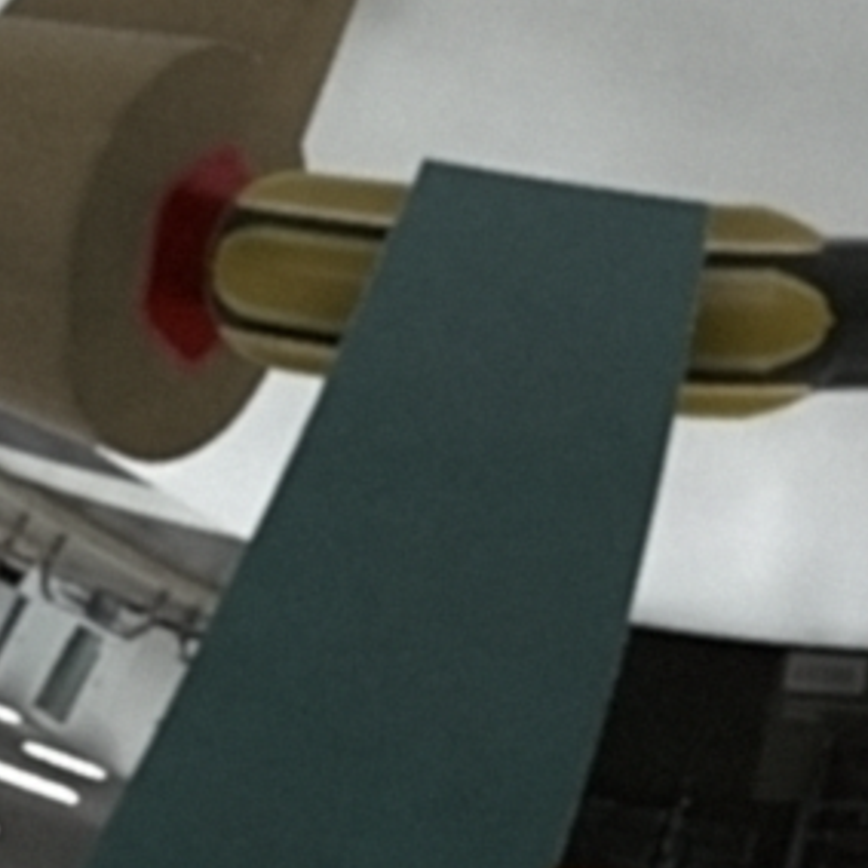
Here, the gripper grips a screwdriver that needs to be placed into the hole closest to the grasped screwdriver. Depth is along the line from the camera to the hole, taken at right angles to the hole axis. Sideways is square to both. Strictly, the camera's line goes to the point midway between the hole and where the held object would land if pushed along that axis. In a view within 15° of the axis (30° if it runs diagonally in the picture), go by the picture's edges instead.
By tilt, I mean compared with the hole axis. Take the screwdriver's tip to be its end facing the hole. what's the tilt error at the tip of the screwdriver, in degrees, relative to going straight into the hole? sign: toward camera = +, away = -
+8°
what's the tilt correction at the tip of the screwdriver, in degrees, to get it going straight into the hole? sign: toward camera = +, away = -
-8°
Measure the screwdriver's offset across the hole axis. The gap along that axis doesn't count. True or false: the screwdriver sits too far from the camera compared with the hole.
False
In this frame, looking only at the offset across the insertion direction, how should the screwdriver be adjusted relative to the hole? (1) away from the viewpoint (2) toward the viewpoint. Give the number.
1
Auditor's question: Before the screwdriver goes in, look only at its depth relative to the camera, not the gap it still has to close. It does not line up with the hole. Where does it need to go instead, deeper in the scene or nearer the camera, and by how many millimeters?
Deeper in the scene, 7.6 mm
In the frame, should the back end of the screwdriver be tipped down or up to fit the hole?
down
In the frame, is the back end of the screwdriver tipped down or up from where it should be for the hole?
up
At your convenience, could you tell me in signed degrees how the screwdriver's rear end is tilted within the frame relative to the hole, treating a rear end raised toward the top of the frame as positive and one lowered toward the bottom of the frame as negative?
+3°
